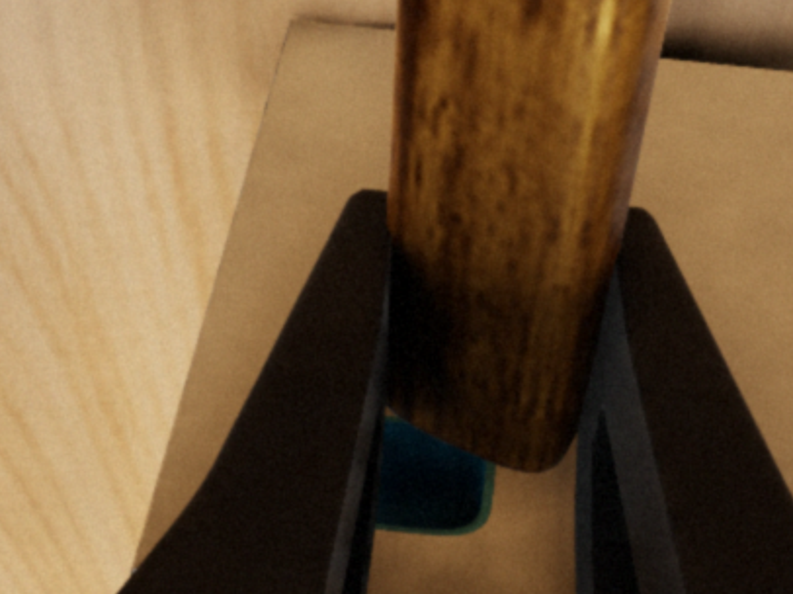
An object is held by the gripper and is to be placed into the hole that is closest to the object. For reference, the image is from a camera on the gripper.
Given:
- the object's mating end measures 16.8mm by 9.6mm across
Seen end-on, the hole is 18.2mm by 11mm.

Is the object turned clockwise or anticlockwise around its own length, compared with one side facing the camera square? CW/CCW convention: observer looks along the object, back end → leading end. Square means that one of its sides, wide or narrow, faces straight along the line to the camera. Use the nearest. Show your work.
Across its leading end, its midline runs from [405, 388] to [556, 453]
Square to the camera, that would run from [397, 409] to [562, 431]
So it's rolled about 19° clockwise
So: clockwise
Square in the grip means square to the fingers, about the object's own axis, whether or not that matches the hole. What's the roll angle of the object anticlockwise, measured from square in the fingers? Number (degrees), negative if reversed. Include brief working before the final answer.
Across its leading end, its midline runs from [405, 388] to [556, 453]
Square in the fingers, that would run from [396, 414] to [562, 425]
So it's rolled about 24° clockwise
So: -24
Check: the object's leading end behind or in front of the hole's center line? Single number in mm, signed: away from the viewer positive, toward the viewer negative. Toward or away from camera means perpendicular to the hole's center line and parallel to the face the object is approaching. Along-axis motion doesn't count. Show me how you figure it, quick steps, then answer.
Leading end at [479, 420], hole at [386, 471]
Gap along the axis ≈ 10.6 mm
Pushed straight in, it lands at [472, 484]
Its miss has a component of 7.9 px toward the viewer
Scale that way ≈ 9.39 px/mm
Offset = 7.9 / 9.39 = 0.8 mm
So: -0.8
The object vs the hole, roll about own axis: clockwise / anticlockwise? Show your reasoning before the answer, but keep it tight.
Across its leading end, its midline runs from [405, 388] to [556, 453]
Matched to the hole, that would run from [397, 410] to [562, 430]
So it's rolled about 20° clockwise
So: clockwise
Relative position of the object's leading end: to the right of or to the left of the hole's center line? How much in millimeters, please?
8.0 mm right
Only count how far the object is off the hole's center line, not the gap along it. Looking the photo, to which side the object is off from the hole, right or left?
Right
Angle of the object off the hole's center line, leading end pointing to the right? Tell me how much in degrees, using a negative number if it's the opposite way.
0
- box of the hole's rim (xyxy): [284, 416, 485, 529]
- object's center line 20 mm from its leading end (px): [498, 267]
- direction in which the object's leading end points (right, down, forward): [-0.05, 0.63, 0.77]
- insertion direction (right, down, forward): [-0.04, 0.63, 0.78]
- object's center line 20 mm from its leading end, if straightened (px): [497, 268]
